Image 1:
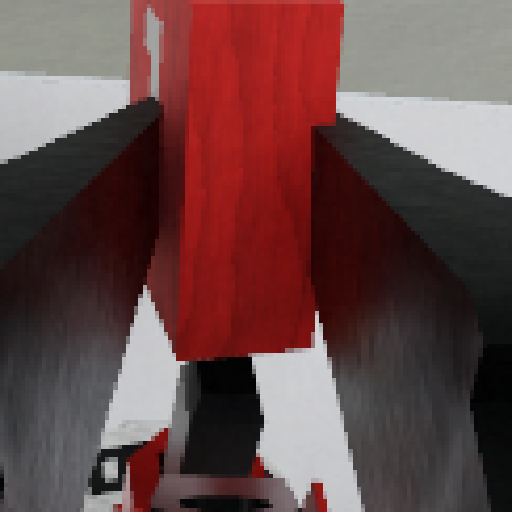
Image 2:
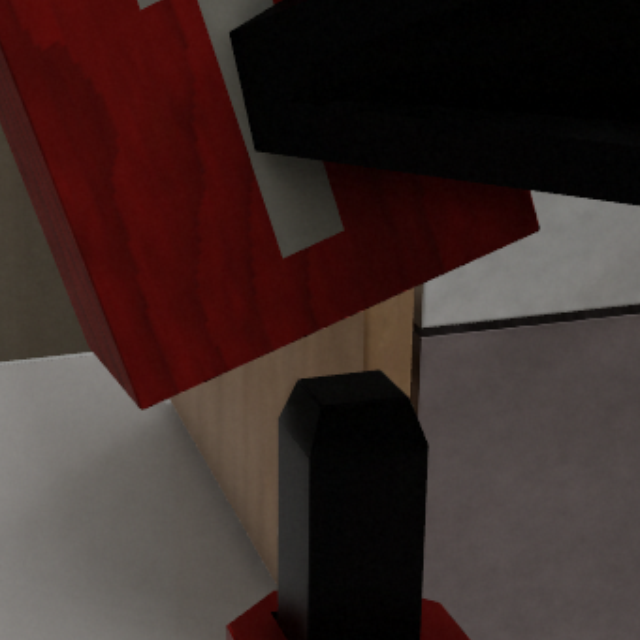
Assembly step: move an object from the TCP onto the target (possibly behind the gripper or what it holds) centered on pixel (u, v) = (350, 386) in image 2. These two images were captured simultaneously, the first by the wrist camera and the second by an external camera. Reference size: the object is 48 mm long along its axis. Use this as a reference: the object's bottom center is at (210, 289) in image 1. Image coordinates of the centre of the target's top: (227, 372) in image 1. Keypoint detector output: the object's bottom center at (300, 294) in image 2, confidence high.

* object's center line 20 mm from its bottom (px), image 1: (216, 164)
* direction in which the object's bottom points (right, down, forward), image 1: [-0.07, 0.94, 0.33]
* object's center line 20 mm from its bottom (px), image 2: (240, 111)
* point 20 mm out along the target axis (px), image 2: (354, 197)
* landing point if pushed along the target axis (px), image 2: (299, 405)
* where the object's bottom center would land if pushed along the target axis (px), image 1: (200, 343)

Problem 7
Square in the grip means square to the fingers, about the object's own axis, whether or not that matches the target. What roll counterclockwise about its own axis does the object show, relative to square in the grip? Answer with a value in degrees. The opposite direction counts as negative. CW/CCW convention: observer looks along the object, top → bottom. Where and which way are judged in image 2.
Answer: 15

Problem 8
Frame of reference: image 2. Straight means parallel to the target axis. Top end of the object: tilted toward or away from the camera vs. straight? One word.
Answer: toward

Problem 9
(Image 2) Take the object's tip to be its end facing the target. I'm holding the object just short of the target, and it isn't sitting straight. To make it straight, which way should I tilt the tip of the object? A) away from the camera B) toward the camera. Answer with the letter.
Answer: B

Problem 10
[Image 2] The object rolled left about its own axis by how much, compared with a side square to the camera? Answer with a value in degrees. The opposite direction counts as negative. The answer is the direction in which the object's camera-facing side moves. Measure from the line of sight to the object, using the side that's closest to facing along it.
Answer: -15

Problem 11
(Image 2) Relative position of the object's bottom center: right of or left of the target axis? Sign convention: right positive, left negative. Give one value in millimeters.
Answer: -4.9

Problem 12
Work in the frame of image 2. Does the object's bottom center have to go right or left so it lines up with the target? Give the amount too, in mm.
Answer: 4.9 mm right

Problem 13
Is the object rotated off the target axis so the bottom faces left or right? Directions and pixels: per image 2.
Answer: right

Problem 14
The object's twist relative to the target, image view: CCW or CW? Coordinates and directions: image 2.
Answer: CCW

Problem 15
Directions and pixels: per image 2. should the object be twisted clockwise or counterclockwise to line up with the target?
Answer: clockwise

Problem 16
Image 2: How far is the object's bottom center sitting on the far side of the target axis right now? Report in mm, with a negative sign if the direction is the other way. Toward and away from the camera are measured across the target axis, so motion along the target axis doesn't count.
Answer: -5.2

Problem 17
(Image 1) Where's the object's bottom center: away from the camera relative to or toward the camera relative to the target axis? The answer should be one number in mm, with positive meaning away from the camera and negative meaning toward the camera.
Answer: 5.0

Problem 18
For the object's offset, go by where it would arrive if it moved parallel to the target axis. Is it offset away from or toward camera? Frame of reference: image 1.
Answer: Away
